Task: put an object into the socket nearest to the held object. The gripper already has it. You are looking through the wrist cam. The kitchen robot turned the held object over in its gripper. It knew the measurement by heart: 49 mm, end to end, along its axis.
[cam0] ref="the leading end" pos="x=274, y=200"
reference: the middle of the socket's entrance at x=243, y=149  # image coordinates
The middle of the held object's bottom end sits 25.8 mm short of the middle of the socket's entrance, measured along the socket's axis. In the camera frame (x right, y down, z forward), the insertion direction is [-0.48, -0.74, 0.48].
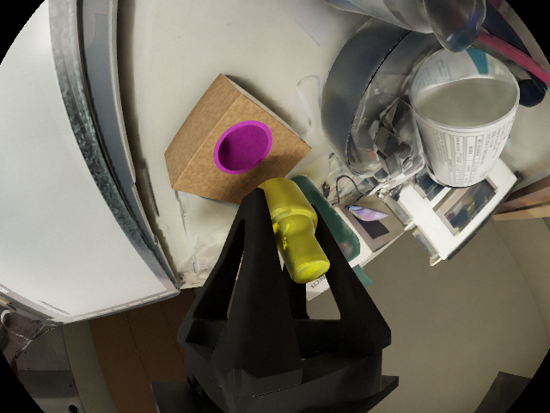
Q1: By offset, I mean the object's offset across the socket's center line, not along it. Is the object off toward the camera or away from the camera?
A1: away from the camera
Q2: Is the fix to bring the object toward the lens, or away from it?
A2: Toward the lens, 19 mm.
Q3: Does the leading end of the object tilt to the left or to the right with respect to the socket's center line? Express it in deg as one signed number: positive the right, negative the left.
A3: +4
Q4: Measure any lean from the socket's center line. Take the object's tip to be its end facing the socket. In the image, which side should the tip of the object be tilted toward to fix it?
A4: Left
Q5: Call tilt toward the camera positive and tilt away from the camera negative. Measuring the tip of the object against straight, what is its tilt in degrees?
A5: -21°
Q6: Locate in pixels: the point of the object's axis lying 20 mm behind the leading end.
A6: x=286, y=224
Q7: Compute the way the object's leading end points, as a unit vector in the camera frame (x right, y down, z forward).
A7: [-0.29, -0.59, 0.76]
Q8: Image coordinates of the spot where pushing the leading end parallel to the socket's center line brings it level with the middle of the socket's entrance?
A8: x=254, y=169
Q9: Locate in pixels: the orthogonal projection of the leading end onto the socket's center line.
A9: x=265, y=181
